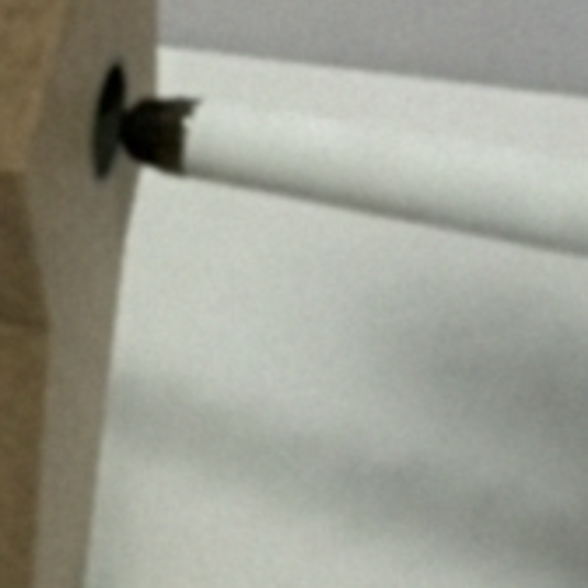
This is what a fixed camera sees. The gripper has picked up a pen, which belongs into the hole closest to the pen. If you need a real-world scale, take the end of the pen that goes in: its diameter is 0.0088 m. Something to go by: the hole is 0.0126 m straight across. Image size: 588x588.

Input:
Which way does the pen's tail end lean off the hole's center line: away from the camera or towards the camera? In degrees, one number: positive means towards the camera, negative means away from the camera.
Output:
9.8
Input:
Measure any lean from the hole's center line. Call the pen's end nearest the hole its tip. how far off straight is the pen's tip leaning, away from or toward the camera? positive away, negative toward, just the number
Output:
+9.8°
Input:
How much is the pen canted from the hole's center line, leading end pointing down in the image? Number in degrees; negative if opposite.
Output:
-2.0
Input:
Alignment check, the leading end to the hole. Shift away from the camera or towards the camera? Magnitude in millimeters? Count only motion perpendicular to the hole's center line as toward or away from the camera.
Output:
4.4 mm towards
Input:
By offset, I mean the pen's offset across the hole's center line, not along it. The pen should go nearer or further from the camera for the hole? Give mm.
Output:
Nearer, 4.4 mm.
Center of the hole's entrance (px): [110, 122]
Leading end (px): [122, 126]
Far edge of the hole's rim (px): [123, 124]
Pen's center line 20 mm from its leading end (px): [300, 158]
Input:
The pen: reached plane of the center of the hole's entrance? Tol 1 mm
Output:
Yes
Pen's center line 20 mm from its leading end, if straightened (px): [305, 152]
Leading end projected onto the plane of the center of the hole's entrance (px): [119, 126]
